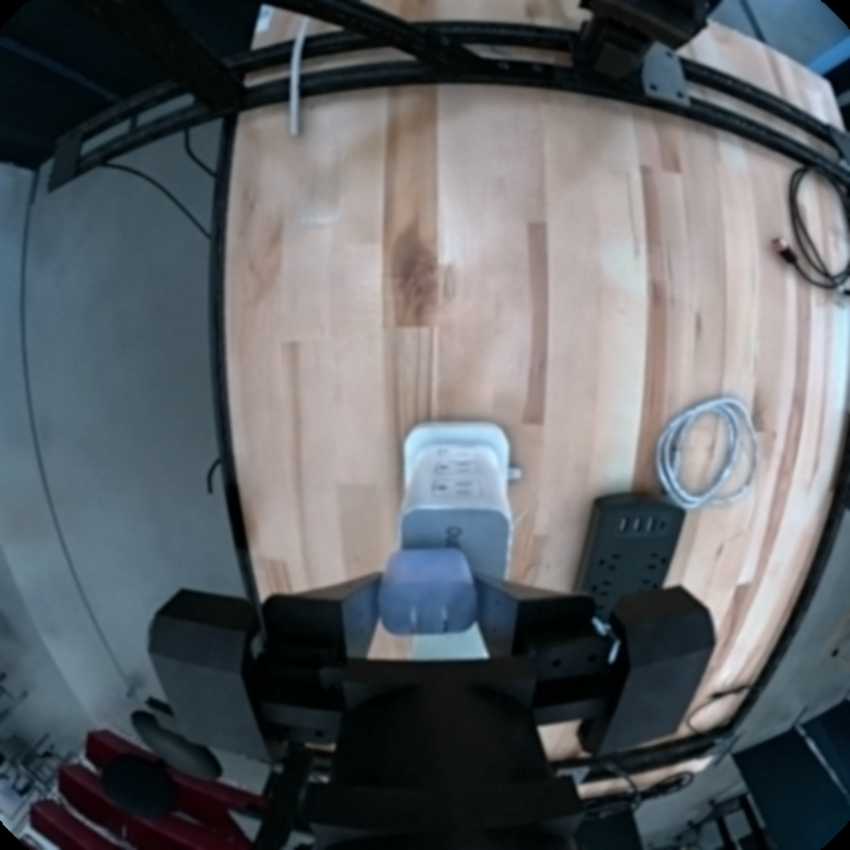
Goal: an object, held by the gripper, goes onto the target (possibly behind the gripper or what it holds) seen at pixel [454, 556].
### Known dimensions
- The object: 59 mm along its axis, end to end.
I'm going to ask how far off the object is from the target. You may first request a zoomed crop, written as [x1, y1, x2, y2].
[240, 460, 520, 740]
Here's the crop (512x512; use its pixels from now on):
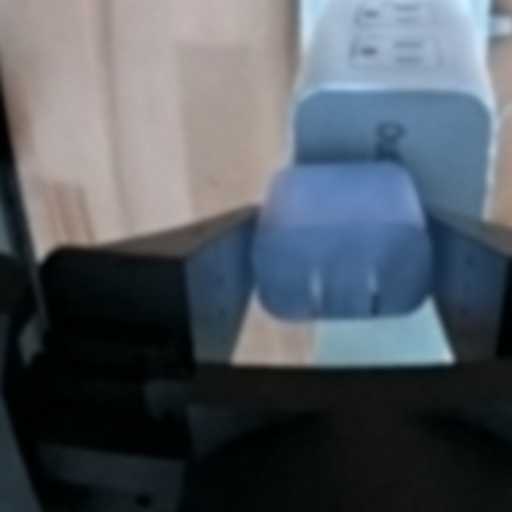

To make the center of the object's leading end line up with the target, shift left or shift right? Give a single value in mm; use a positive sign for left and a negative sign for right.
-14.1

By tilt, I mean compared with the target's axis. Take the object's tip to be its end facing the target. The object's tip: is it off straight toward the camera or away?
Away, by 11.4°.

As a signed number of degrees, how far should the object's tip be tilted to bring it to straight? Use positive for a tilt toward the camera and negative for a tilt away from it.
+11.4°

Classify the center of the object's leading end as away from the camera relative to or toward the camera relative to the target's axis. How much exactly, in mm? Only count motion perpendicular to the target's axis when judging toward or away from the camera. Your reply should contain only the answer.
7.0 mm away

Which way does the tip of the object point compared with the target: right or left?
Left

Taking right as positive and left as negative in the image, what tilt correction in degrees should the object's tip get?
4.8°

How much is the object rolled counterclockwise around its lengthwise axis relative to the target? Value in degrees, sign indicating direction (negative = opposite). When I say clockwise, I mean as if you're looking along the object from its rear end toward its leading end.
2.2

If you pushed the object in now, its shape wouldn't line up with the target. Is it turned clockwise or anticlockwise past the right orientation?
It's turned anticlockwise past it.

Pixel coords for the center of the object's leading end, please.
[339, 206]

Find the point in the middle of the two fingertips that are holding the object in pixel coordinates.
[347, 217]

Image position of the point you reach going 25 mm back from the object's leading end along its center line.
[341, 242]

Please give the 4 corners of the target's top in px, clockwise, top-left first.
[285, 82], [500, 85], [484, 257], [293, 253]

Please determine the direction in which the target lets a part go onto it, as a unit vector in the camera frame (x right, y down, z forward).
[0.08, -0.22, 0.97]

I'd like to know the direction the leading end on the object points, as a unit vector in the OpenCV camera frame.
[-0.02, -0.03, 1.00]

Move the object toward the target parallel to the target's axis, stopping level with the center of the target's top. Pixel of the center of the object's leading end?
[341, 193]

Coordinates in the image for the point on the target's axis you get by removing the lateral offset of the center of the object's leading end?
[390, 190]
